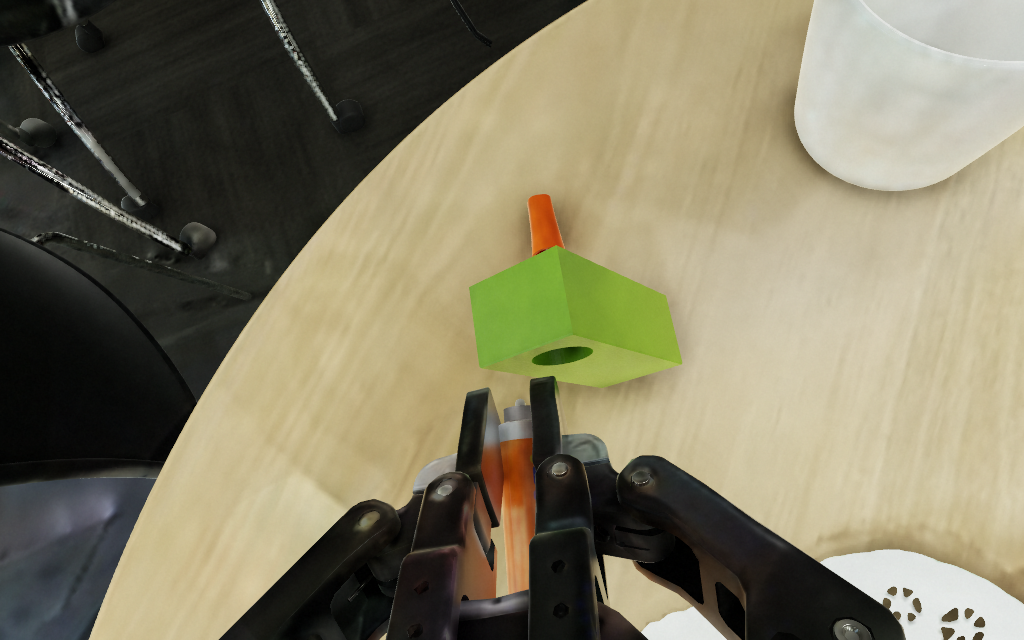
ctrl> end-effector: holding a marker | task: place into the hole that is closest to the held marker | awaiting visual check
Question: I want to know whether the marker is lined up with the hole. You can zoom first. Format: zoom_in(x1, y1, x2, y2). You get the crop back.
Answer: zoom_in(390, 300, 650, 560)
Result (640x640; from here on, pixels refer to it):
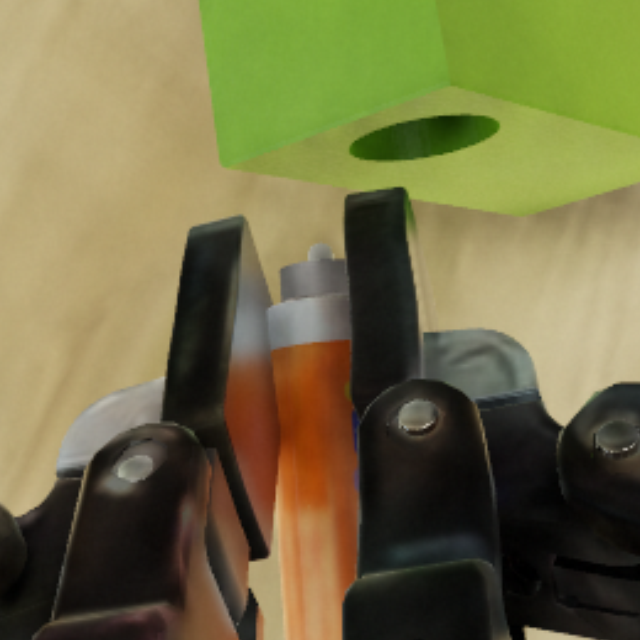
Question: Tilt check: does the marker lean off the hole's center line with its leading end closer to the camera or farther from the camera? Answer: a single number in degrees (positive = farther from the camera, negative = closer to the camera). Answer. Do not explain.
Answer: 0
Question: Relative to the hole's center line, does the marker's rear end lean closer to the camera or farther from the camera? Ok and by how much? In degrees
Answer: 0 deg
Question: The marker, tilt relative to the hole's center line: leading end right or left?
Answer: right
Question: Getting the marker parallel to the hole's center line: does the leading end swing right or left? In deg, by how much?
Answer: 4 deg left
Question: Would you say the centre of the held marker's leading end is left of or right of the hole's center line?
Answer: left
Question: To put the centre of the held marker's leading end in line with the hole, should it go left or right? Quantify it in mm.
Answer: 15 mm right
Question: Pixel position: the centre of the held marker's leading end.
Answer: [319, 242]
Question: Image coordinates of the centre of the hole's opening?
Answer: [424, 138]
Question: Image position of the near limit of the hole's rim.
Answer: [423, 117]
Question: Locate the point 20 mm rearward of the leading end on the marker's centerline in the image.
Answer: [333, 402]
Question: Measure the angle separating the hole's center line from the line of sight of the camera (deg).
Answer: 75
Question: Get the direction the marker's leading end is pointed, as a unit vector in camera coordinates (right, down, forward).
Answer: [-0.08, -0.94, 0.32]
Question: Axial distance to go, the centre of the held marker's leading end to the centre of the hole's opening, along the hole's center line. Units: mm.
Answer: 11 mm
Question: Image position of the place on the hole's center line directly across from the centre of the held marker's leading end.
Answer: [439, 222]
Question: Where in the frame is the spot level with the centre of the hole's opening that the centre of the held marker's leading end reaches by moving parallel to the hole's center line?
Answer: [307, 159]
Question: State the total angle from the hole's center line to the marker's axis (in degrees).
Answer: 4
